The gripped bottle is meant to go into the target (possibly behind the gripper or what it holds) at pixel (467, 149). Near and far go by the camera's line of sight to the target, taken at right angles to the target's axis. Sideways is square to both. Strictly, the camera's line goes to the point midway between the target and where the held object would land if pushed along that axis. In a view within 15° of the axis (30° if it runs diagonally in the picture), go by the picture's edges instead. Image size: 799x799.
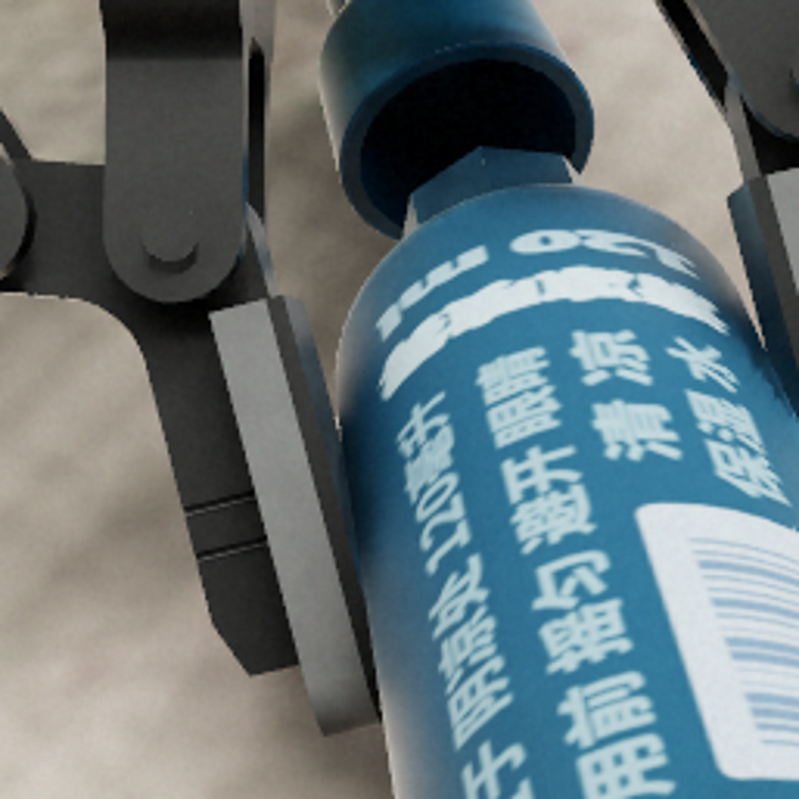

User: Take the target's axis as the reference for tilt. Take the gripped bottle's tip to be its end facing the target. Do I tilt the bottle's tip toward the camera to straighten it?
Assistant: Yes.
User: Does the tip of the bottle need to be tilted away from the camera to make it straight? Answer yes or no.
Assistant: no
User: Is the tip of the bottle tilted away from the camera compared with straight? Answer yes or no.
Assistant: yes
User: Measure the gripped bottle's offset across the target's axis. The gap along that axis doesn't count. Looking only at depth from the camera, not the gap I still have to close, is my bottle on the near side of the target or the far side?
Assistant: It's on the far side.
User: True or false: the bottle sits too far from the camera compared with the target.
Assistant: True
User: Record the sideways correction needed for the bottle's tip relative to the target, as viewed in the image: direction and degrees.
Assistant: Left, 3°
